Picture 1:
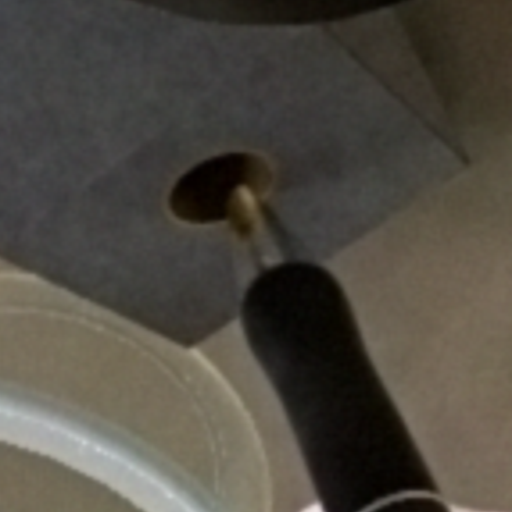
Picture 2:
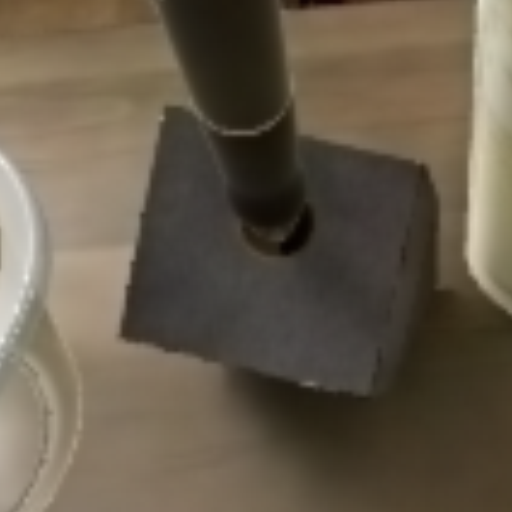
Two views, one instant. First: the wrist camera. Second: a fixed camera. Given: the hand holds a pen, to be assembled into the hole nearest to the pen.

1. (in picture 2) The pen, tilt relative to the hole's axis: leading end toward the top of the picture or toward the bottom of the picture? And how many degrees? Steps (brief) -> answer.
Leading end at (278, 234)
50 mm back along its center line: (242, 94)
If it were straight, that would be at (170, 186)
The difference has a component of 93.1 px toward the top of the picture
At about 9.35 px/mm, that's 93.1 / 9.35 = 10.0 mm
Its rear end leans asin(10.0 / 50) = 12° that way, so its leading end points toward the bottom of the picture
=> 12 degrees down

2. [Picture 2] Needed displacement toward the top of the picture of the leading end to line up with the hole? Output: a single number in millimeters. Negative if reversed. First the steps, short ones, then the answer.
Leading end at (278, 234), hole at (276, 220)
Gap along the axis ≈ 0.4 mm
Pushed straight in, it lands at (278, 234)
Its miss has a component of 14.8 px toward the bottom of the picture
Scale that way ≈ 6.05 px/mm
Offset = 14.8 / 6.05 = 2.4 mm
=> 2.4

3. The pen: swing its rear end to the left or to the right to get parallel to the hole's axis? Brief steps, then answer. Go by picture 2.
Leading end at (278, 234)
50 mm back along its center line: (242, 94)
If it were straight, that would be at (170, 186)
The difference has a component of 69.8 px to the right
At about 8.9 px/mm, that's 69.8 / 8.9 = 7.8 mm
Its rear end leans asin(7.8 / 50) = 9° that way, so its leading end points to the left
=> left
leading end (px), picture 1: (239, 194)
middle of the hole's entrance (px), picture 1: (221, 189)
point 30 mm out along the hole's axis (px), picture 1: (312, 406)
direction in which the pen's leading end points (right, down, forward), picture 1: [-0.32, -0.71, 0.62]
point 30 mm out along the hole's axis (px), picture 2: (222, 192)
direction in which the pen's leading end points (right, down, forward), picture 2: [-0.07, 0.11, 0.99]
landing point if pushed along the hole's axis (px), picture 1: (238, 191)
